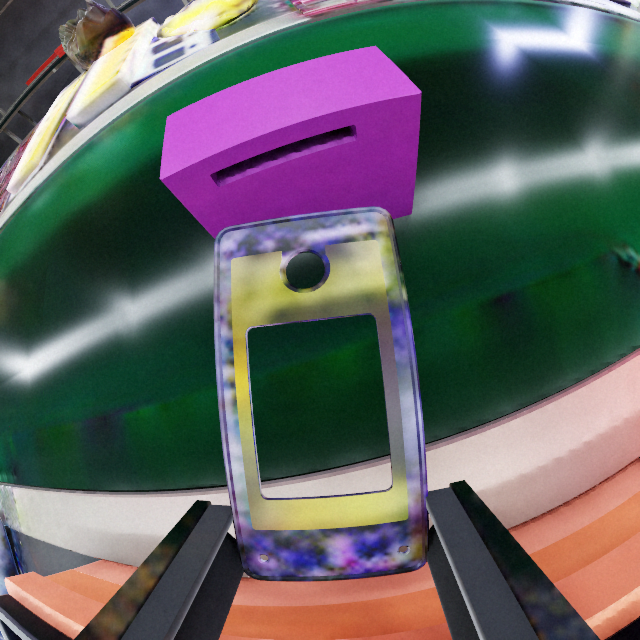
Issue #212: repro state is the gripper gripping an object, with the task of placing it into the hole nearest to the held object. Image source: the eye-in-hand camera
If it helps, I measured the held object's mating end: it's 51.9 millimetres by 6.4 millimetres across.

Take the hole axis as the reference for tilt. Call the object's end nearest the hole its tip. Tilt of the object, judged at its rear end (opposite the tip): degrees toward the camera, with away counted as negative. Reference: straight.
-6°
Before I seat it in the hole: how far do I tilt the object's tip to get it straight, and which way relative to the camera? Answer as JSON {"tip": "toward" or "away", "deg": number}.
{"tip": "away", "deg": 6}
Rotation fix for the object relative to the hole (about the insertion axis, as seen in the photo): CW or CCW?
CCW
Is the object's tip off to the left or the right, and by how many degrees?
The right, 9°
